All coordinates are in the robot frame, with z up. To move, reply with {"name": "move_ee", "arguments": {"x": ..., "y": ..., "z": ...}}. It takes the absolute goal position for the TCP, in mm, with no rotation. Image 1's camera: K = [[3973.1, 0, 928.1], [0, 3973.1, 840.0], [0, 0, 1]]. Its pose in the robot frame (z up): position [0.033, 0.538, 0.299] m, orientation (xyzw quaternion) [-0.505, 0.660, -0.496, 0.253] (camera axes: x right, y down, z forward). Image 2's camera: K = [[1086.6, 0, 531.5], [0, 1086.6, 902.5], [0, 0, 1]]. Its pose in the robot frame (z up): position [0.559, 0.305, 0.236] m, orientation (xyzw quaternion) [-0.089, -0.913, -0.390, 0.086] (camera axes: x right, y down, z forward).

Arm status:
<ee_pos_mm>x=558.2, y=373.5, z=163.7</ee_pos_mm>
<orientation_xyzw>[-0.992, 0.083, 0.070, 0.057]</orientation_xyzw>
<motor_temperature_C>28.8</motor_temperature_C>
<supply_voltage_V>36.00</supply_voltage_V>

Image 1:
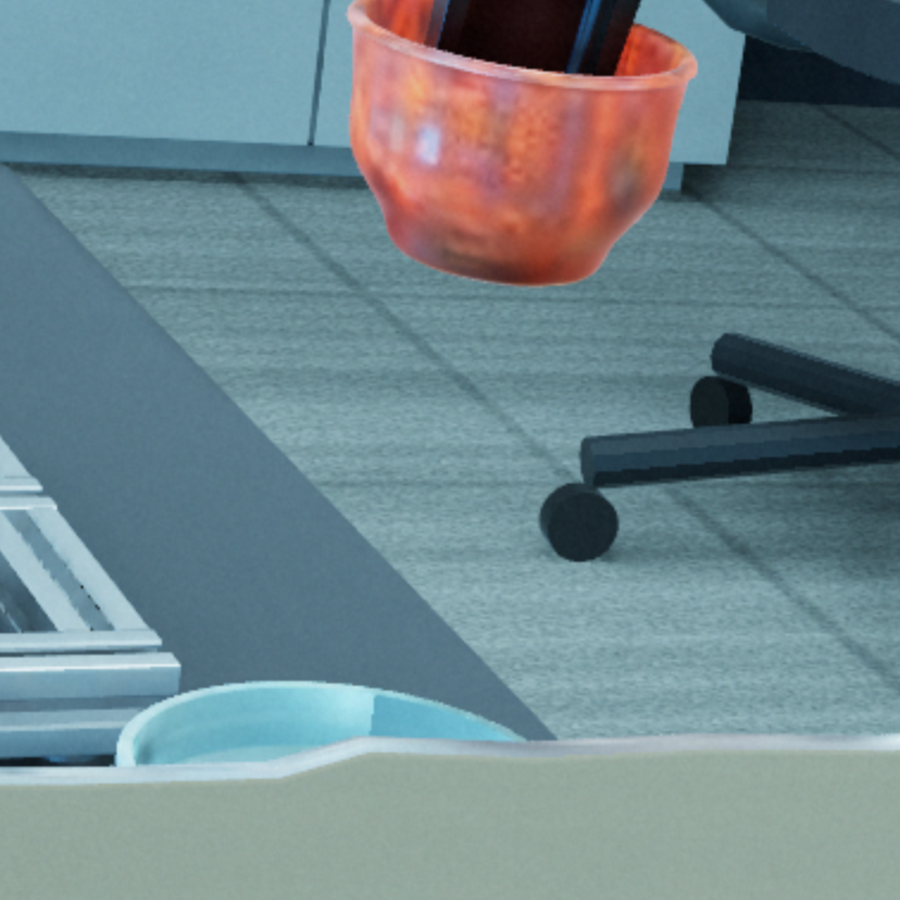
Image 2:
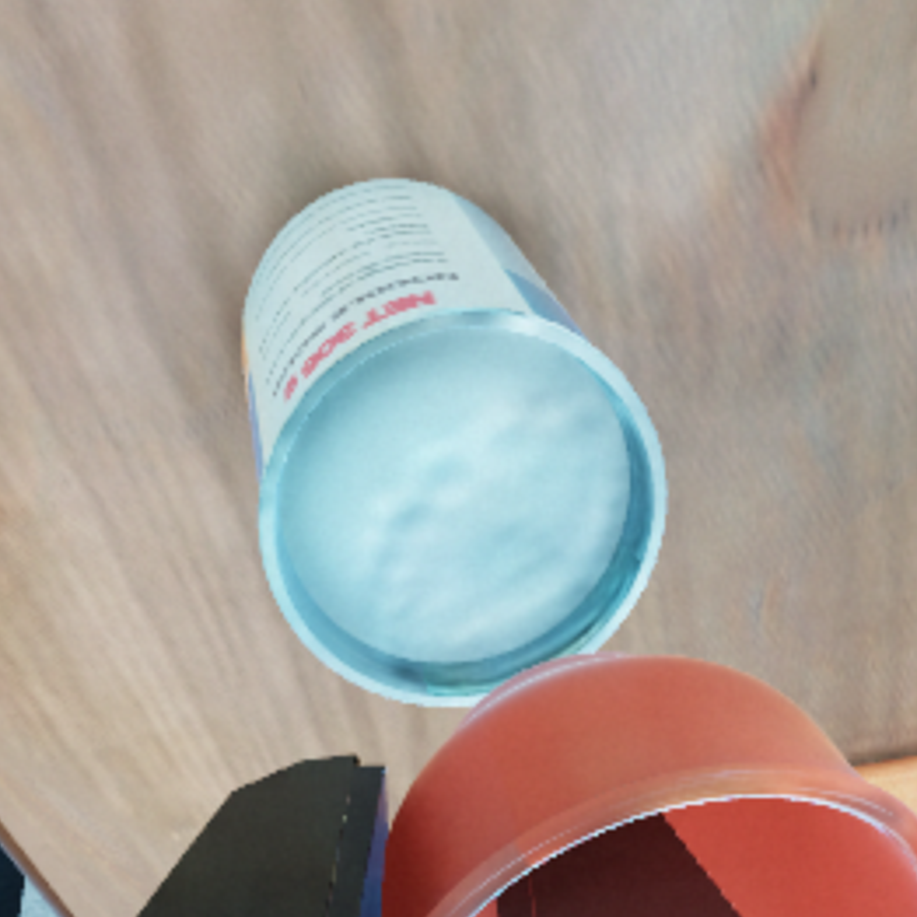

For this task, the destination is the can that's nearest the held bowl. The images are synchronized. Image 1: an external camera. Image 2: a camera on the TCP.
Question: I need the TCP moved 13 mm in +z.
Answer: {"name": "move_ee", "arguments": {"x": 558.2, "y": 373.5, "z": 176.7}}

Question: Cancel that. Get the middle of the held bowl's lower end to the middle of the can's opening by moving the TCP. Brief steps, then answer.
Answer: Now at x=558.2, y=373.5, z=163.7
Move by x=-2.1, y=12.8, z=-74.9
x: 558.2 - 2.1 = 556.1
y: 373.5 + 12.8 = 386.3
z: 163.7 - 74.9 = 88.8
Answer: {"name": "move_ee", "arguments": {"x": 556.1, "y": 386.3, "z": 88.8}}
